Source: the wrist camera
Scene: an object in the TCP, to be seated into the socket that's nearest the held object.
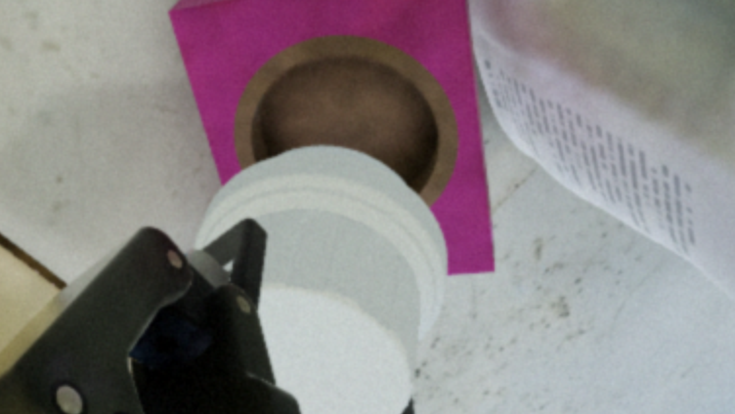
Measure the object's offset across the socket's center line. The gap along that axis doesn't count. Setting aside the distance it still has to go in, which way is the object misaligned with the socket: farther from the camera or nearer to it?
Farther
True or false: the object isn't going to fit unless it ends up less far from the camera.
True
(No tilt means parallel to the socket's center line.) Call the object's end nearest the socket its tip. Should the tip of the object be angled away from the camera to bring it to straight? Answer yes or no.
yes
